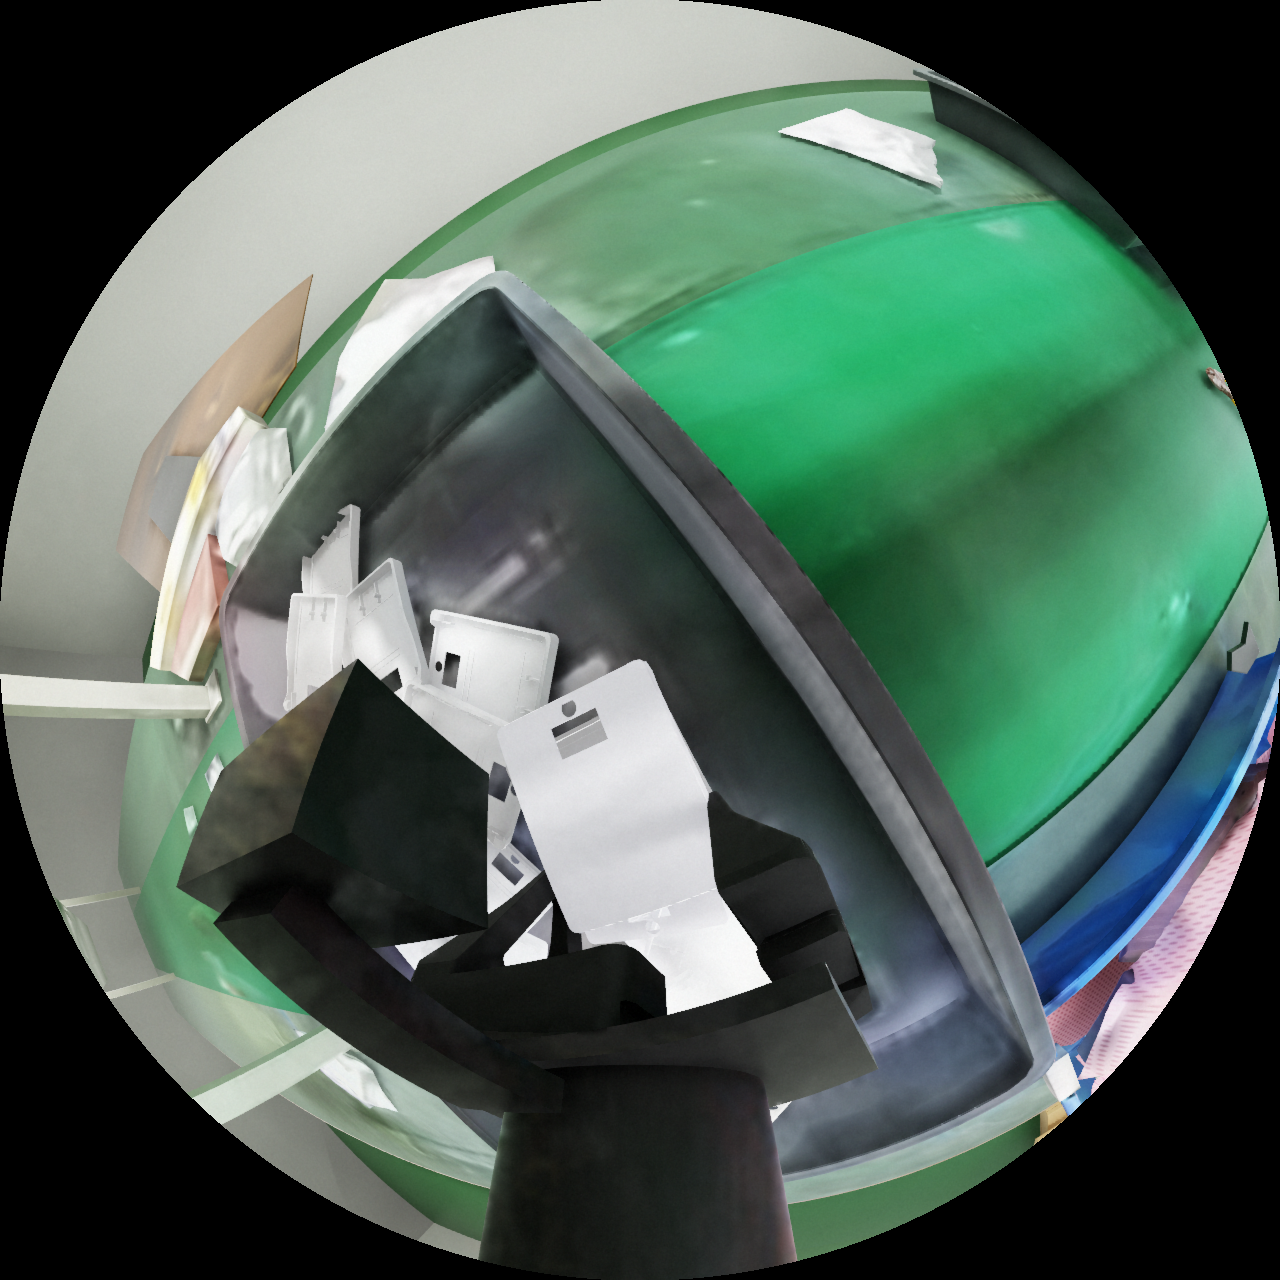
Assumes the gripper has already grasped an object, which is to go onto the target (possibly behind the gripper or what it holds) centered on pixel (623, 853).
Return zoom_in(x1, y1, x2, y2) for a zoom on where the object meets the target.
zoom_in(290, 480, 930, 1120)
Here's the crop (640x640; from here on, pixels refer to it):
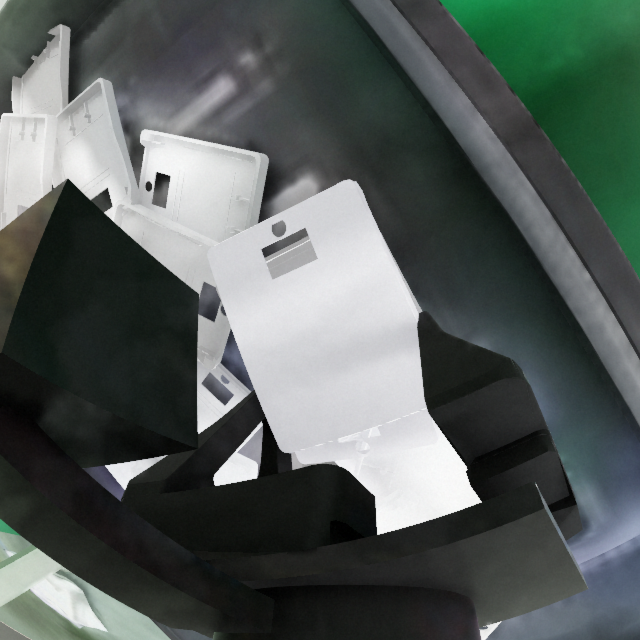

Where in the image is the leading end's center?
[324, 320]

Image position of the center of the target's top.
[333, 373]

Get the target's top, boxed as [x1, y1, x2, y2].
[232, 252, 442, 466]

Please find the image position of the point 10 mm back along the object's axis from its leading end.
[315, 322]

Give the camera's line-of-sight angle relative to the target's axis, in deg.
29

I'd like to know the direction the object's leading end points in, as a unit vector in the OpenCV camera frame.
[0.26, 0.28, 0.92]

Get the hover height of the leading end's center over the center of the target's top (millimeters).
13

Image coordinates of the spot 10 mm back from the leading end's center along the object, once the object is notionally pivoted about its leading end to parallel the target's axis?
[315, 327]

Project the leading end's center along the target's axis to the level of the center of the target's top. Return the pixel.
[335, 312]

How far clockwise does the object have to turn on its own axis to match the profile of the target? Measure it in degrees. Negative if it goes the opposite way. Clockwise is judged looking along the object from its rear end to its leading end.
+7

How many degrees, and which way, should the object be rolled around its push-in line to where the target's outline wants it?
7° clockwise.

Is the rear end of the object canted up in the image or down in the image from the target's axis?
up

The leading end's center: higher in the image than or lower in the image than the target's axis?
higher

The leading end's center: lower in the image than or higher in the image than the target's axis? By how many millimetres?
27 mm higher
